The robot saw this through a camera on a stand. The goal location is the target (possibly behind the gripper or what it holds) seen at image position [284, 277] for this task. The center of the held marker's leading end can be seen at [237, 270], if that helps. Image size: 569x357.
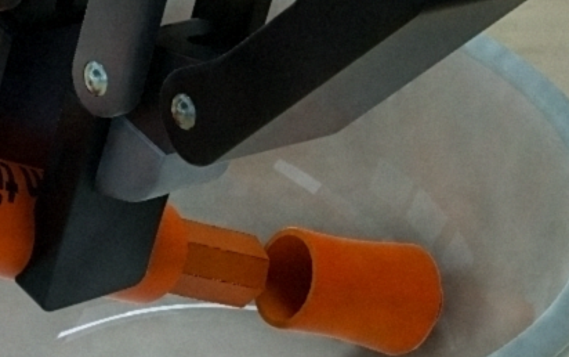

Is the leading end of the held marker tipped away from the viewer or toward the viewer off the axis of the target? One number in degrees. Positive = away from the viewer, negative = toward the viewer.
17

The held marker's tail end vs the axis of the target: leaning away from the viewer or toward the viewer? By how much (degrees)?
17° toward

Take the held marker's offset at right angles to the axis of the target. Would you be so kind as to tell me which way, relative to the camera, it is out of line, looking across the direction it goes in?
Away from the camera

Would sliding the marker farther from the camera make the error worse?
Yes

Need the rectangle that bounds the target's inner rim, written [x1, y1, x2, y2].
[257, 234, 312, 321]

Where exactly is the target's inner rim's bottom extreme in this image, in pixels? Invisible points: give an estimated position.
[276, 321]

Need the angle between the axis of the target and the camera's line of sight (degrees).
52

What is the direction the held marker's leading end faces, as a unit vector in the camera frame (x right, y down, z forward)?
[0.57, 0.12, 0.82]

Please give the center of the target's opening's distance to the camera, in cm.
54.3 cm

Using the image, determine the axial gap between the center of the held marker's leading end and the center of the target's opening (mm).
5.6

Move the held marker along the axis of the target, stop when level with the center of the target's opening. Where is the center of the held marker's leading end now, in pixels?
[262, 274]

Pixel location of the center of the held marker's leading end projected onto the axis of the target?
[259, 273]
